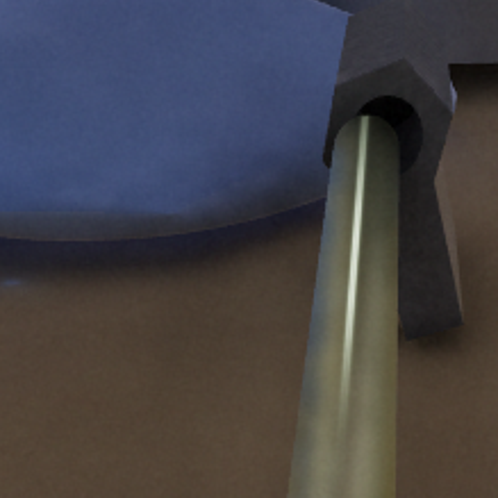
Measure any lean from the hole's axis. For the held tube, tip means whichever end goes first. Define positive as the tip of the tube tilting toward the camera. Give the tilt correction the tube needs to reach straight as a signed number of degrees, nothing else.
-3
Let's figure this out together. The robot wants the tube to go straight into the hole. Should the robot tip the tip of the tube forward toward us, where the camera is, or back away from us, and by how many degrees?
Back away from us, 3 degrees.
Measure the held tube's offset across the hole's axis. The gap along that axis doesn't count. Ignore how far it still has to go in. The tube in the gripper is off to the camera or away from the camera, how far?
Away from the camera, 1.7 mm.
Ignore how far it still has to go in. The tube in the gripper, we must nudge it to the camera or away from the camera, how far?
To the camera, 1.7 mm.
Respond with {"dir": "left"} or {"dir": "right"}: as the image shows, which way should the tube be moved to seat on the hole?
{"dir": "right"}
